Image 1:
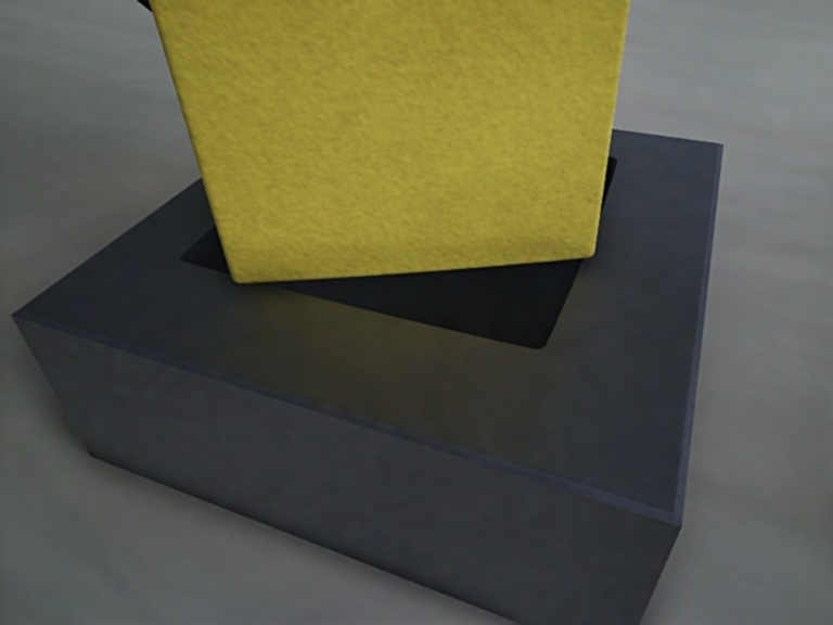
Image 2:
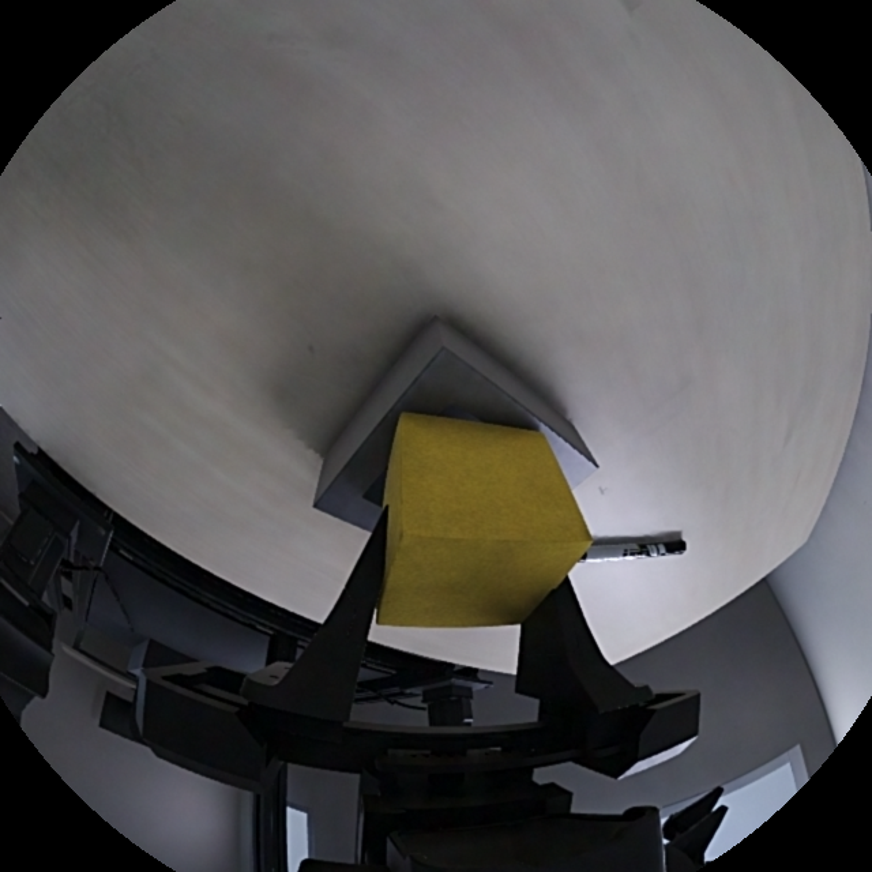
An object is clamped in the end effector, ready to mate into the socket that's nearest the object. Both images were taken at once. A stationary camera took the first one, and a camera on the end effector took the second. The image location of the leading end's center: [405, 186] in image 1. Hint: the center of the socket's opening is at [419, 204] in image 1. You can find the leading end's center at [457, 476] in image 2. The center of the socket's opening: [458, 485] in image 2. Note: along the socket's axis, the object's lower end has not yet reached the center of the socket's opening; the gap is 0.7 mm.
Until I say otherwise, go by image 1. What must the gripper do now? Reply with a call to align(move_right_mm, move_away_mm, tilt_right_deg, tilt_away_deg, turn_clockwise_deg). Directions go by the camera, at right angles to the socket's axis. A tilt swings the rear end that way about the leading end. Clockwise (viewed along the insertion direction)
align(2.7, -6.2, 1, 0, 26)
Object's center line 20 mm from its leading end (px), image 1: [399, 87]
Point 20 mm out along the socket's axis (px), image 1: [416, 104]
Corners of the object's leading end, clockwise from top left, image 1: [267, 132], [527, 115], [601, 262], [226, 289]
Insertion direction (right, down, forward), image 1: [0.03, 0.77, 0.64]
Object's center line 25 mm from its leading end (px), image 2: [464, 519]
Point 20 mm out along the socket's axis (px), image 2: [464, 519]
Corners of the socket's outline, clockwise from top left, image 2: [449, 398], [555, 471], [464, 543], [359, 497]
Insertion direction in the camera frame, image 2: [-0.08, -0.60, 0.79]
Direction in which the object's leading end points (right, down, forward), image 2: [-0.06, -0.60, 0.80]
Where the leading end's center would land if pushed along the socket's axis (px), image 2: [457, 475]
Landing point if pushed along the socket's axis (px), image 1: [405, 189]
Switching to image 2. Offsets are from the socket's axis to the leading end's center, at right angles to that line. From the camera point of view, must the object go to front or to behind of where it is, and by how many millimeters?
To behind, 6.8 mm
